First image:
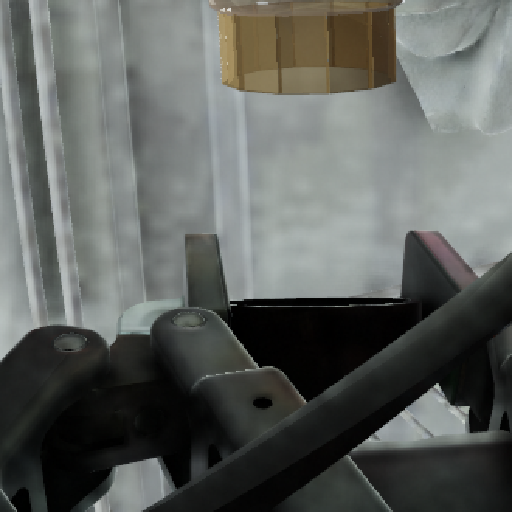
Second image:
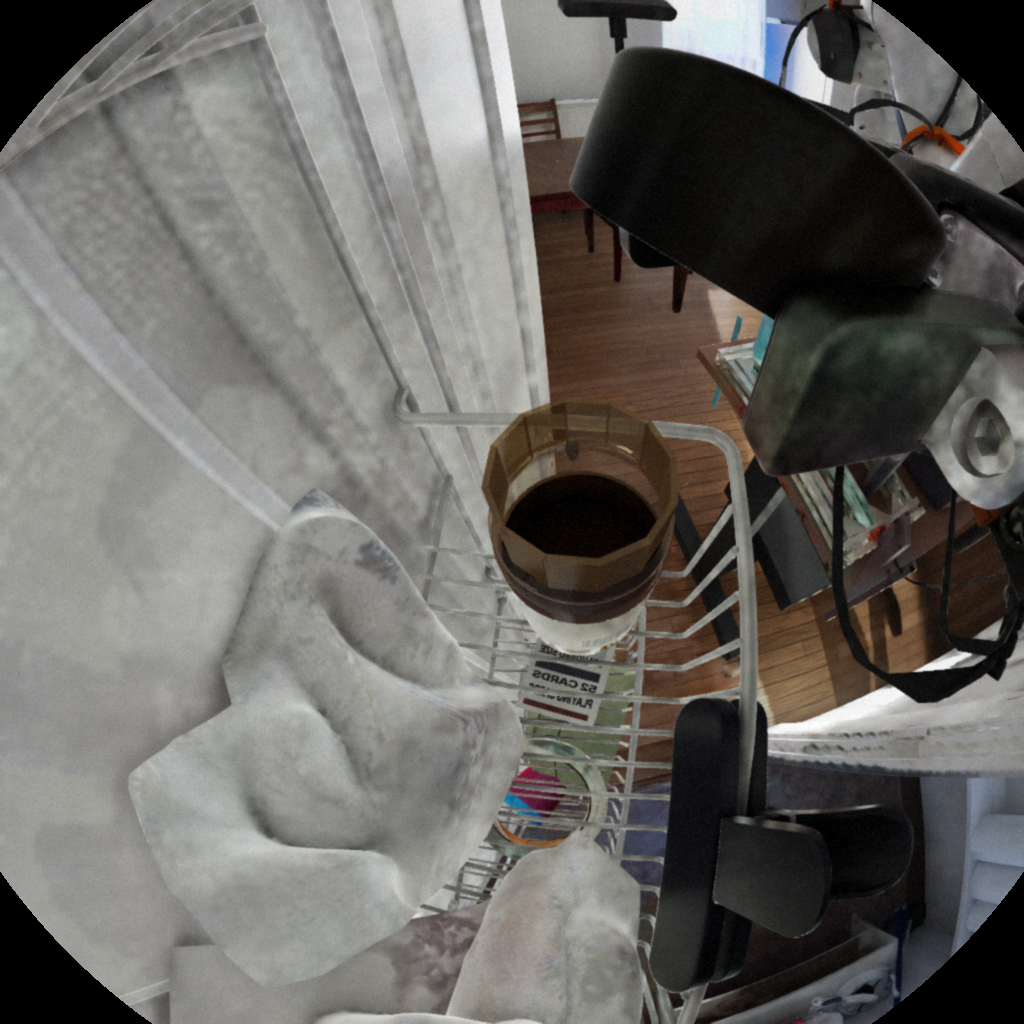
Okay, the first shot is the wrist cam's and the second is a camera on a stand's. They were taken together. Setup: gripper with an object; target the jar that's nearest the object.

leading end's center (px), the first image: [316, 301]
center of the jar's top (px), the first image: [310, 79]
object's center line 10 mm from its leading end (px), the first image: [316, 349]
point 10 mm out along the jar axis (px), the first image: [311, 123]
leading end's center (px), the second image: [729, 249]
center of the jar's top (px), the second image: [581, 471]
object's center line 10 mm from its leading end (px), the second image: [762, 187]
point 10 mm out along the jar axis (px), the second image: [580, 440]
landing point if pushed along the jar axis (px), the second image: [682, 439]
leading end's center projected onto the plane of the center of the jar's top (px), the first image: [312, 97]
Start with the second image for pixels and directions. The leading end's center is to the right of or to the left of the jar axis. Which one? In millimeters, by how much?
right, 18.7 mm
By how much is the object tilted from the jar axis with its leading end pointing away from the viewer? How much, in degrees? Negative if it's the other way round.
-12.8
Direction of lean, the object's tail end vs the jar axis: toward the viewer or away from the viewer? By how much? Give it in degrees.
away, 12.8°
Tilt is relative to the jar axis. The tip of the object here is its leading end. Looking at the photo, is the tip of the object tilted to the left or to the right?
To the left.
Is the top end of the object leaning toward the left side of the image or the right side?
Right side
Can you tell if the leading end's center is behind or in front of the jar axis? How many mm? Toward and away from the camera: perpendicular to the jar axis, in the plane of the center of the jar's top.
behind, 12.0 mm
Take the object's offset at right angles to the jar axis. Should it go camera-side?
Yes.
